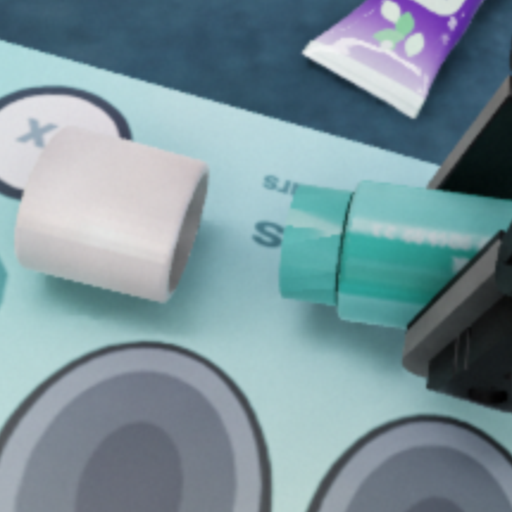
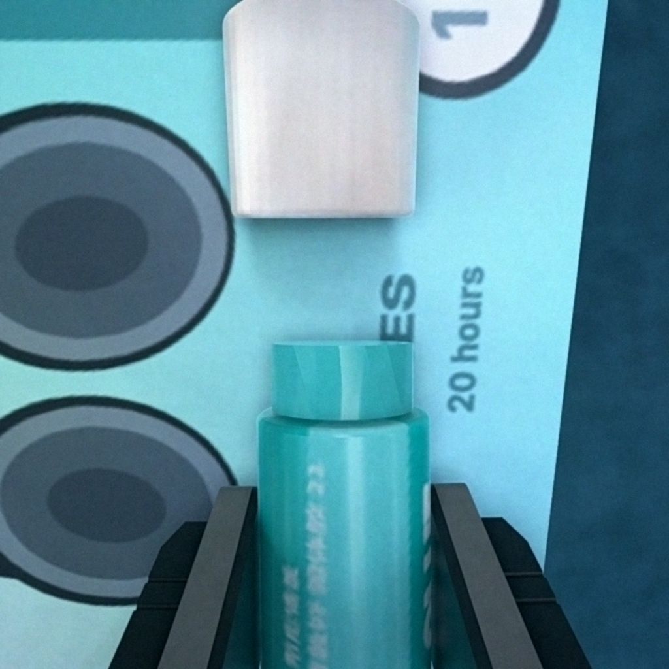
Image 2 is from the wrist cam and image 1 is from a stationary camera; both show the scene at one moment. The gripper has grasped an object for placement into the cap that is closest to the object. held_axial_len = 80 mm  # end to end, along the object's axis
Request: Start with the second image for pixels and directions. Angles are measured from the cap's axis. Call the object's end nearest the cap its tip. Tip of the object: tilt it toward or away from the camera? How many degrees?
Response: Toward, 12°
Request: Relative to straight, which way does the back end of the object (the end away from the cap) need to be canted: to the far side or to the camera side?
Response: Far side
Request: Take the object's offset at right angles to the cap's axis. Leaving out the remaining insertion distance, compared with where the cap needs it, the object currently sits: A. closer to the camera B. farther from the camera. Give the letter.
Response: A
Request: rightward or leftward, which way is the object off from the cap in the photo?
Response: rightward
